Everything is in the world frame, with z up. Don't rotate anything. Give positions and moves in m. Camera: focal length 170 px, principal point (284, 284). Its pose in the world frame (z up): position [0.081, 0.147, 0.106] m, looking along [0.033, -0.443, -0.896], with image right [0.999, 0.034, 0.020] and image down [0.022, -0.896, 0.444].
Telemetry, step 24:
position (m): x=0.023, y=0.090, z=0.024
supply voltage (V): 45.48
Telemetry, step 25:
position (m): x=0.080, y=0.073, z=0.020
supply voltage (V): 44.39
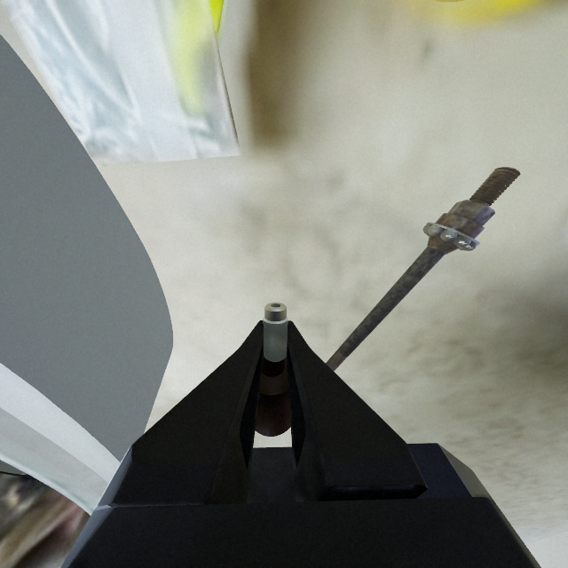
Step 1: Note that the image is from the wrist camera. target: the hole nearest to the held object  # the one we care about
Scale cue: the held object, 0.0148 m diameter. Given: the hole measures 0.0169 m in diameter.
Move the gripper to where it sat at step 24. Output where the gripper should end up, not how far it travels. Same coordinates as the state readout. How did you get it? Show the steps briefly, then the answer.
Now at x=0.080, y=0.073, z=0.020
Move by x=-0.057, y=0.017, z=0.004
x: 0.080 - 0.057 = 0.023
y: 0.073 + 0.017 = 0.090
z: 0.020 + 0.004 = 0.024
Final answer: x=0.023, y=0.090, z=0.024
